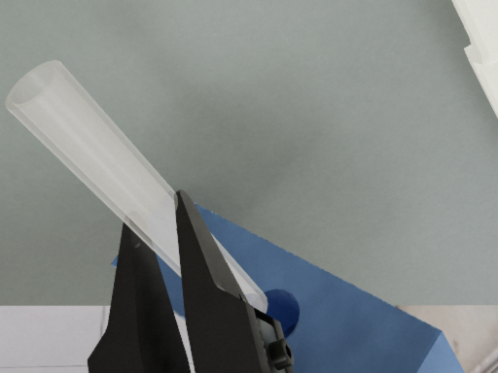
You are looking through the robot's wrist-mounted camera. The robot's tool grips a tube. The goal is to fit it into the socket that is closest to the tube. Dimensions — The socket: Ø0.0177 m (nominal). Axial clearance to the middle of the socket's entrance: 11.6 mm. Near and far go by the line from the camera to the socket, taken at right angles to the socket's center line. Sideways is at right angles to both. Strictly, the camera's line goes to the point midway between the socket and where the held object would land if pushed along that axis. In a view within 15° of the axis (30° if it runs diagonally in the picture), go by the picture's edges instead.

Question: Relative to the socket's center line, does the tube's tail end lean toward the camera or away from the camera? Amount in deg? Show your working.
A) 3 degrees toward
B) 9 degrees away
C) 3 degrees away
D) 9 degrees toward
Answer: Leading end at (247, 309)
50 mm back along its center line: (148, 205)
If it were straight, that would be at (147, 216)
The difference has a component of 7.6 px away from the camera
At about 2.87 px/mm, that's 7.6 / 2.87 = 2.6 mm
Its tail end leans asin(2.6 / 50) = 3° that way, so its leading end points toward the camera
Answer: C
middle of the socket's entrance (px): (272, 316)
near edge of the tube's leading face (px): (260, 321)
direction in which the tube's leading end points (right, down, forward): [0.44, 0.61, 0.66]
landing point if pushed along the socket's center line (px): (264, 325)
